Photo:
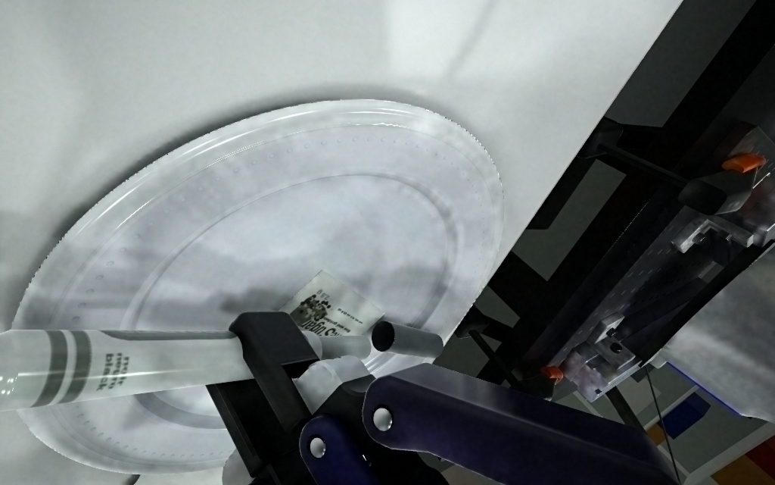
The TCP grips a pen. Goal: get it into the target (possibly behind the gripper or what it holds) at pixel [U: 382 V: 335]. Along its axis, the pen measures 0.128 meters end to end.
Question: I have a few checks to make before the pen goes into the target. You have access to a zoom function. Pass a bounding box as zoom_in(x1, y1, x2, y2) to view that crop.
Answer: zoom_in(270, 280, 410, 420)
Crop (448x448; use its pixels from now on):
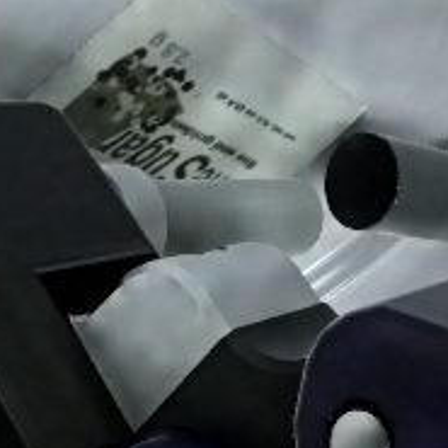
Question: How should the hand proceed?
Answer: Tilt the pen's back end 6 deg toward the top of the picture and 10 deg to the far side, pivoting on its leading end. Move the pen 0.0068 m toward the top of the picture and 0.0017 m to the near side. Then slide it straight in.
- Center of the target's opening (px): (360, 180)
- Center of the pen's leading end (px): (291, 217)
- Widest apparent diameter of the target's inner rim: 96 px
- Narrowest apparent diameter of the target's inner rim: 71 px
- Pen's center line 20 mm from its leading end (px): (205, 222)
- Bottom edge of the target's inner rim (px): (352, 228)
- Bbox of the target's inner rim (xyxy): [325, 133, 397, 228]
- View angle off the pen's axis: 33 deg
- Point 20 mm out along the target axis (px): (270, 162)
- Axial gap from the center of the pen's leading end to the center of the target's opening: 0.0119 m
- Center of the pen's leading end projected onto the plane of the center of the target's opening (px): (344, 225)
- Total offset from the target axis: 0.0070 m
